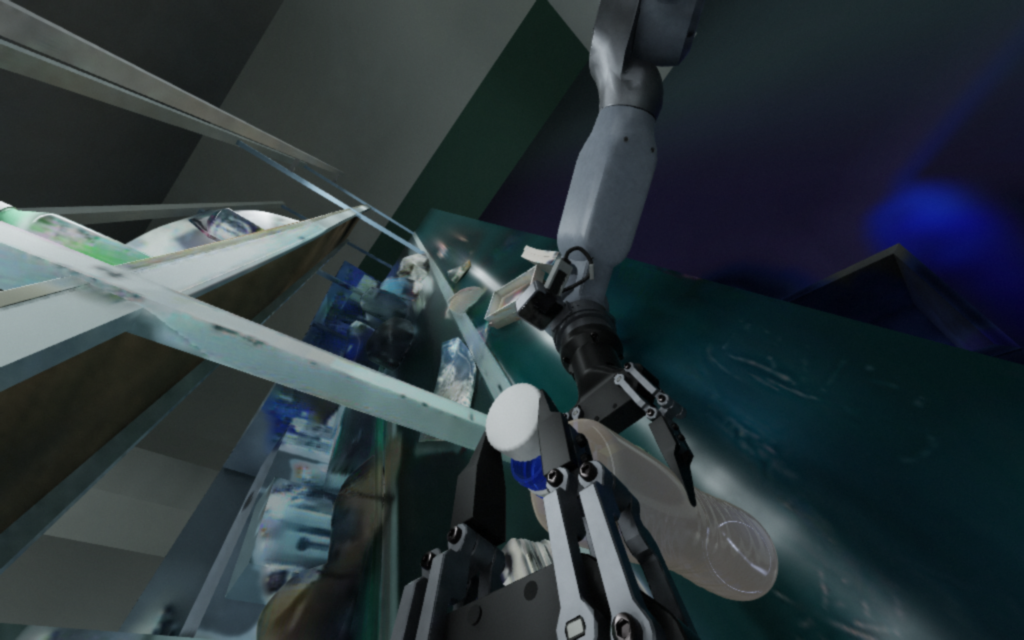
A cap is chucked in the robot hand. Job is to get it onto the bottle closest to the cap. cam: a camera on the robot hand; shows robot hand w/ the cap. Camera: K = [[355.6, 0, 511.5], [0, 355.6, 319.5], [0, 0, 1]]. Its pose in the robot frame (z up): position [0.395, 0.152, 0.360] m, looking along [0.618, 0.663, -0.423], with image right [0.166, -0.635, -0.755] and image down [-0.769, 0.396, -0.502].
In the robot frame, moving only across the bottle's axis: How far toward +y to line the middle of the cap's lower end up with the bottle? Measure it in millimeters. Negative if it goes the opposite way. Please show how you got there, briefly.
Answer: Move toward the bottom of the picture ≈ 12.7 mm, along [-0.90, 0.43, 0.00]
Move away from the viewer ≈ 2.3 mm, along [0.43, 0.90, 0.00]
y: 12.7 × 0.43 + 2.3 × 0.9 = 7.5 mm
So: 7.5

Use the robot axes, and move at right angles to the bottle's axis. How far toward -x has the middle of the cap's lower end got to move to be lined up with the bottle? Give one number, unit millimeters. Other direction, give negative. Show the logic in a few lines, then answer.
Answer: Move toward the bottom of the picture ≈ 12.7 mm, along [-0.90, 0.43, 0.00]
Move away from the viewer ≈ 2.3 mm, along [0.43, 0.90, 0.00]
x: 12.7 × -0.9 + 2.3 × 0.43 = -10.4 mm
So: 10.4

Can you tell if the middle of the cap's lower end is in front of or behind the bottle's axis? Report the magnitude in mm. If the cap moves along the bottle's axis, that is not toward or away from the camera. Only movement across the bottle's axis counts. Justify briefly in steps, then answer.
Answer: Leading end at (529, 426), bottle at (528, 453)
Gap along the axis ≈ 8.5 mm
Pushed straight on, it lands at (540, 432)
Its miss has a component of 2.7 px toward the viewer
Scale that way ≈ 1.15 px/mm
Offset = 2.7 / 1.15 = 2.3 mm
So: in front, 2.3 mm

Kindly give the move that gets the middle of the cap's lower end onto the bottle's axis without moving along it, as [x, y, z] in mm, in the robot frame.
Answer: [-10.4, 7.6, 0.0]

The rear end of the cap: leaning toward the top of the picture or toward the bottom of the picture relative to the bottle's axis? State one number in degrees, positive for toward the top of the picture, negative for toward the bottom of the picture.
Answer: 4

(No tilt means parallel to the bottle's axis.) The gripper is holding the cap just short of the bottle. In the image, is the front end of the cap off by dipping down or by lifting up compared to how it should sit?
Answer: down

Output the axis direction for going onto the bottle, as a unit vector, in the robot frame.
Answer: [0.00, 0.00, -1.00]

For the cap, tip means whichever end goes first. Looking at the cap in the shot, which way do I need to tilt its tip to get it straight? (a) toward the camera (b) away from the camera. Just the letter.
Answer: a
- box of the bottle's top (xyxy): [510, 426, 548, 483]
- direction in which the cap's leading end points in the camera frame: [0.61, 0.56, 0.57]
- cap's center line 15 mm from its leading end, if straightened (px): (507, 415)
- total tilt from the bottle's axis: 12°
